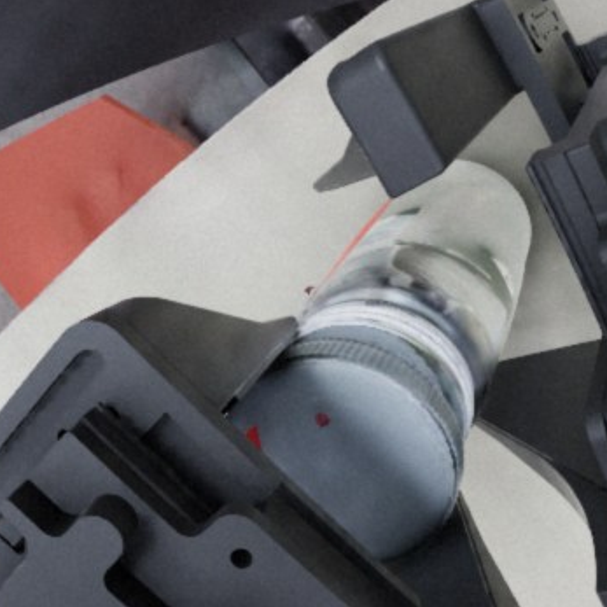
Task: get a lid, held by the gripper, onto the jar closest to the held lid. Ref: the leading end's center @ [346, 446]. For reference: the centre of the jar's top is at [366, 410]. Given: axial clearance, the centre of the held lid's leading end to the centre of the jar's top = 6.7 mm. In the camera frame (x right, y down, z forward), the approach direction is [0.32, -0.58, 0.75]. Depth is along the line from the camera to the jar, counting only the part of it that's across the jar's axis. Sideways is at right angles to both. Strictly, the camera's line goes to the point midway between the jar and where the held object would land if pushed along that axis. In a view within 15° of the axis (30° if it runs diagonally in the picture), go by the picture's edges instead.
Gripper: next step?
Tilt the lid's rear end 10° to the far side, pivoting on its leading end. Move the lid 6.2 mm to the near side. Then slide it straight on.

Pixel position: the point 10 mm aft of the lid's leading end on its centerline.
[334, 470]

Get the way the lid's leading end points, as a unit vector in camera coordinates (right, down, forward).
[0.27, -0.45, 0.85]

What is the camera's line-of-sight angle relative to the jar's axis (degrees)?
40

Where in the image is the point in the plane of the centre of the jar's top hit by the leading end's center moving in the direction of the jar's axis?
[356, 428]

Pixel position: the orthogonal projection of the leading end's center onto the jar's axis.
[356, 428]
